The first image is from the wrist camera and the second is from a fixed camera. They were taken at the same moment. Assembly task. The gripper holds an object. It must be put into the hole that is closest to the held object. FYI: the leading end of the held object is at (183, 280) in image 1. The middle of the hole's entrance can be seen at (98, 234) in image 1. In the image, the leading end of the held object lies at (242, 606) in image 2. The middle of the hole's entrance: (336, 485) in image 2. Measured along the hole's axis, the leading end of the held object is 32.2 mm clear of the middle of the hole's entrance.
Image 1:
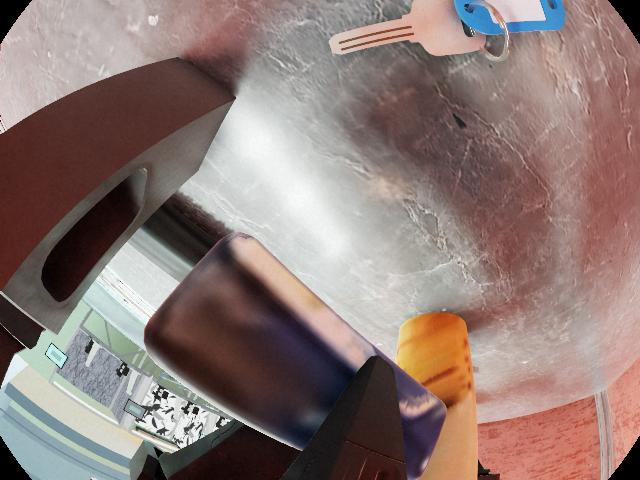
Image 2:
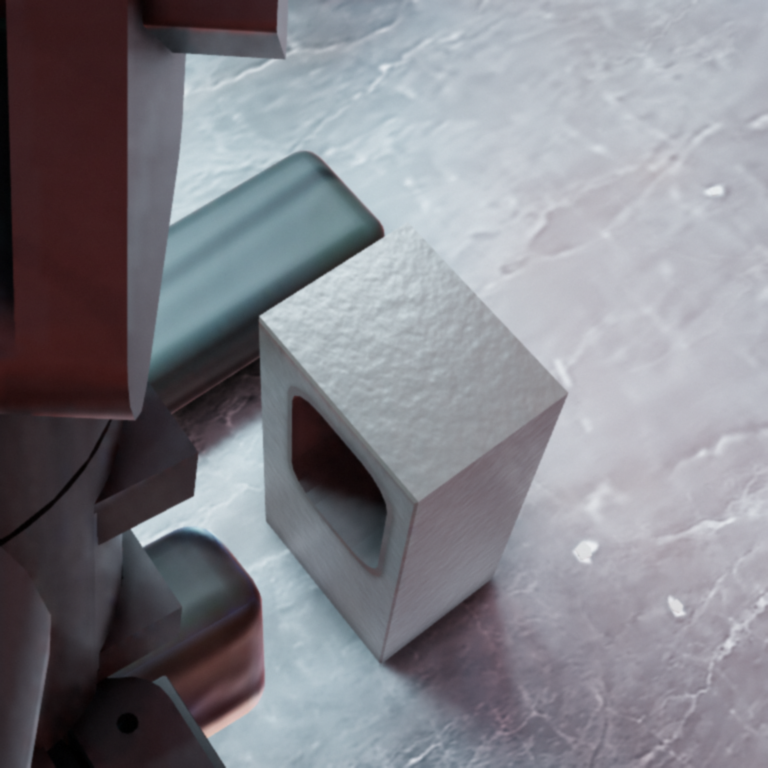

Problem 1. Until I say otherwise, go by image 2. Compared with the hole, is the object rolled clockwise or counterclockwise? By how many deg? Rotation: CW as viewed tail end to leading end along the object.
13 deg counterclockwise

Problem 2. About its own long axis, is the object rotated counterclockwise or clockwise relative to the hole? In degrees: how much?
13 deg counterclockwise

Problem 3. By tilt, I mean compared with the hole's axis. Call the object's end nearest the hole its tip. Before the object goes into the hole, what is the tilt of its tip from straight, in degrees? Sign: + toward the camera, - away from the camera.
-7°

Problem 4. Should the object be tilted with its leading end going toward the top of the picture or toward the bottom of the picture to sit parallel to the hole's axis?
Up

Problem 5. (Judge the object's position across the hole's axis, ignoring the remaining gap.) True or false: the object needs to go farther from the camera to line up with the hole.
True

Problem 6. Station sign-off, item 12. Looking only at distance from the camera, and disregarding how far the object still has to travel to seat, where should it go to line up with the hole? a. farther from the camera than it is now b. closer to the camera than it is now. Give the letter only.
a

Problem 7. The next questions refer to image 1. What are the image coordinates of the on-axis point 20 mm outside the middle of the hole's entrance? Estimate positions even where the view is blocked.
(143, 272)

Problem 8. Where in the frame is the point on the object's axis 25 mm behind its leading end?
(247, 336)

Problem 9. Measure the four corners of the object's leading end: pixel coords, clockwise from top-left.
(233, 225), (216, 246), (143, 329), (137, 331)

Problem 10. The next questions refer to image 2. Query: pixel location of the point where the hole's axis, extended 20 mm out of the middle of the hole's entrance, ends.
(262, 537)

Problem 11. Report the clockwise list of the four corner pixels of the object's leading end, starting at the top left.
(211, 519), (267, 589), (270, 687), (219, 620)

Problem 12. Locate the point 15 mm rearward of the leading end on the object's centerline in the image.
(180, 641)

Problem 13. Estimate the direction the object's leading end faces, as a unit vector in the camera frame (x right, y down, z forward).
[0.80, -0.42, 0.43]

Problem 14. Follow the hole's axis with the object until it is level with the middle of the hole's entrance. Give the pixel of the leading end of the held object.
(361, 520)

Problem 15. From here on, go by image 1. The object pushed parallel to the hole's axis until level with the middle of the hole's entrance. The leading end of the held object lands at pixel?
(101, 214)
